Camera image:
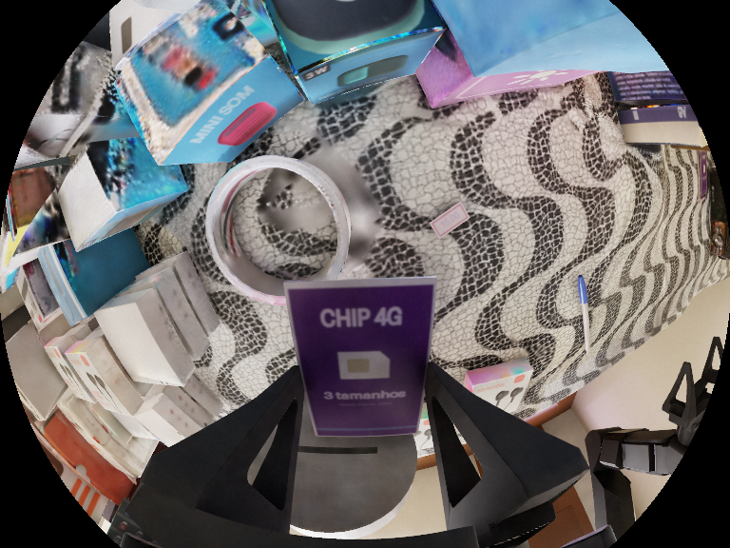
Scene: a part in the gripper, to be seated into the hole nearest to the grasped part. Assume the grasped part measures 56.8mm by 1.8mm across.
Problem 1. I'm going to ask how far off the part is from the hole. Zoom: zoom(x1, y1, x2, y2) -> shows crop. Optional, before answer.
zoom(190, 218, 520, 548)
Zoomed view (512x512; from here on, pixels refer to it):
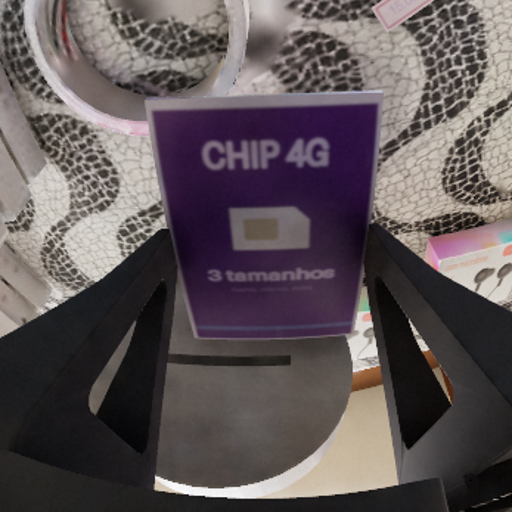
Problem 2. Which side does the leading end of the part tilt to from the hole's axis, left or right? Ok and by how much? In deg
Left, 1°
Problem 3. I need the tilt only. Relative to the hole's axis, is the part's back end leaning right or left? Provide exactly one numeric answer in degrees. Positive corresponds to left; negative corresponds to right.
-1
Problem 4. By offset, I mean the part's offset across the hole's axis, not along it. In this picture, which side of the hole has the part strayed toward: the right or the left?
It has strayed toward the right.
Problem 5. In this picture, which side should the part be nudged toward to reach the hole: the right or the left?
It should be nudged toward the left.
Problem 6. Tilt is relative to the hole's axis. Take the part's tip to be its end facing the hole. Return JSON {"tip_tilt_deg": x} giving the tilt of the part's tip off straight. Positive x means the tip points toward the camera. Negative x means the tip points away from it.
{"tip_tilt_deg": 4}
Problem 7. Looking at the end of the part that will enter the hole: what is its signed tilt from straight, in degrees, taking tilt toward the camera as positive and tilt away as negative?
4°
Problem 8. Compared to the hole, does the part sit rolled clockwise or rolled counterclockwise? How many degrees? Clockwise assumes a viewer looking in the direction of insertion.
0°
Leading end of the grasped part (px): (274,337)
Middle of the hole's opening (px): (214,360)
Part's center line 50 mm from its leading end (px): (269,235)
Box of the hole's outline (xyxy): [140, 350, 290, 365]
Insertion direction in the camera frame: [0.03, 0.92, 0.38]
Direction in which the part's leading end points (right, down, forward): [0.03, 0.95, 0.31]
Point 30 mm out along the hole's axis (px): (201,321)
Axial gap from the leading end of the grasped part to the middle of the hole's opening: 18 mm
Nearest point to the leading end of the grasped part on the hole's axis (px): (207,338)
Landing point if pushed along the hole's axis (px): (275,359)
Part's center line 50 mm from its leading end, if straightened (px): (268,244)
